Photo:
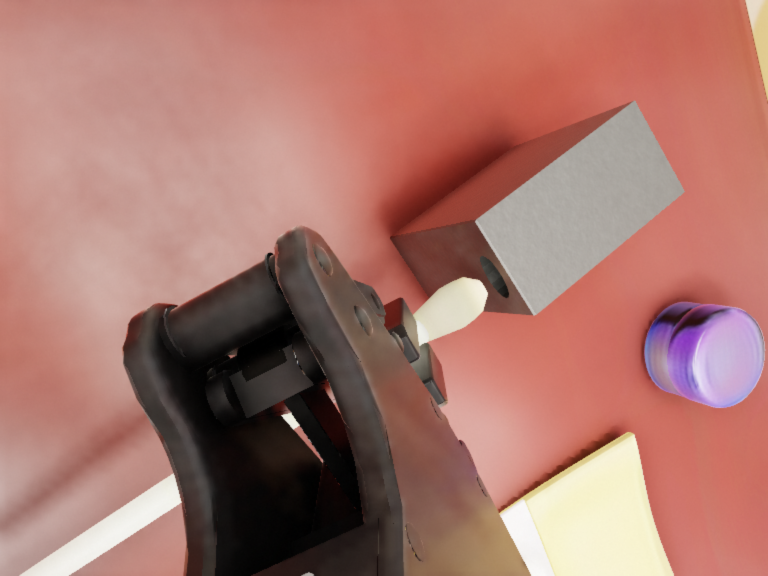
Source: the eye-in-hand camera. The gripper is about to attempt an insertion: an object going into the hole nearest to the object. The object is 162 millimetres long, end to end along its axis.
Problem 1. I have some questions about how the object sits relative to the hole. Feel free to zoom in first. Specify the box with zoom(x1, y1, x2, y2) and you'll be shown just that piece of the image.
zoom(400, 230, 530, 360)
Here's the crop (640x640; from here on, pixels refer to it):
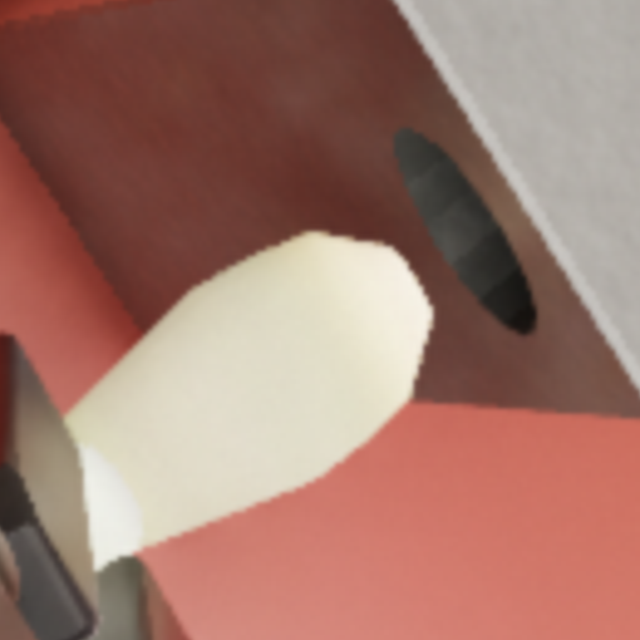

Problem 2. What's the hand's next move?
Tilt the object's tail end 5.0° down in the image and 9.2° toward the camera, pivoting on its leading end. Then guide it straight in.
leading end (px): (410, 282)
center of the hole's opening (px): (465, 232)
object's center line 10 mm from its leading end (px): (236, 396)
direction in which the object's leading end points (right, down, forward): [0.84, -0.54, 0.10]
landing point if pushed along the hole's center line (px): (467, 237)
